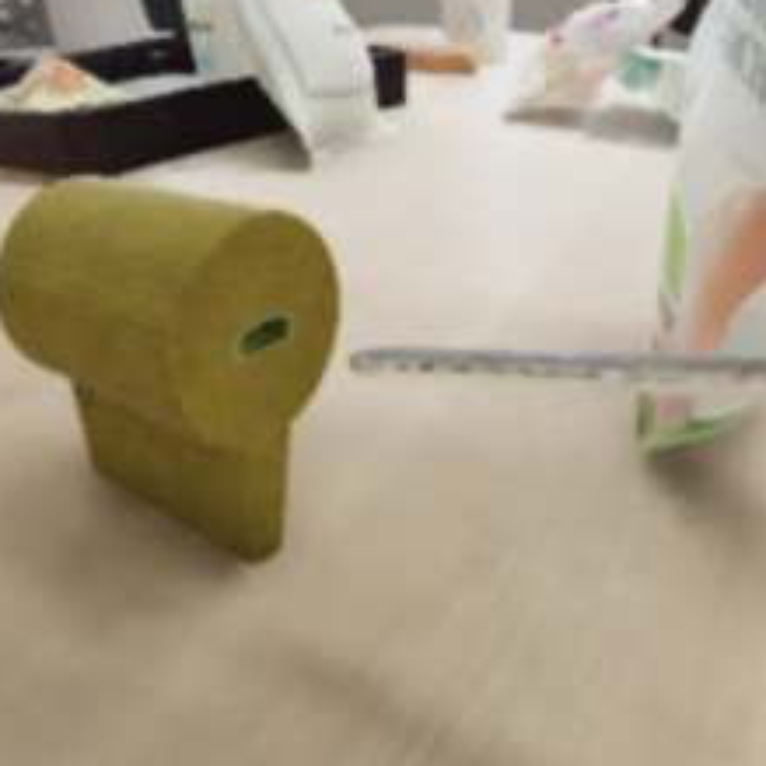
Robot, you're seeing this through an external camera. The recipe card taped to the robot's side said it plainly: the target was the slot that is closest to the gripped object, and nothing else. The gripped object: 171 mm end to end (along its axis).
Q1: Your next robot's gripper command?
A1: Swing the gripped object's back end 15.2° toward the bottom of the picture and 5.0° to the far side, pivoting on its leading end. Shift the gripped object 1.1 mm toward the bottom of the picture and 1.7 mm to the far side. Then push it straight in.
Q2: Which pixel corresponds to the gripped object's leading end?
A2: [355, 358]
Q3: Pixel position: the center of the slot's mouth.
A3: [264, 334]
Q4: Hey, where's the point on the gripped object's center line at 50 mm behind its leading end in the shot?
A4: [700, 370]
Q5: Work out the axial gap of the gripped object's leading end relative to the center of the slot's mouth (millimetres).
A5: 18.7 mm
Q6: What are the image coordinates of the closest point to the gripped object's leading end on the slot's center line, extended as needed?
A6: [359, 368]
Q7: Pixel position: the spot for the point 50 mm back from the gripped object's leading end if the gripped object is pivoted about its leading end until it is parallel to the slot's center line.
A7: [683, 490]
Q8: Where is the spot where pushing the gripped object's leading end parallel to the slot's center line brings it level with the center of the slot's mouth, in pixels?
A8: [260, 325]
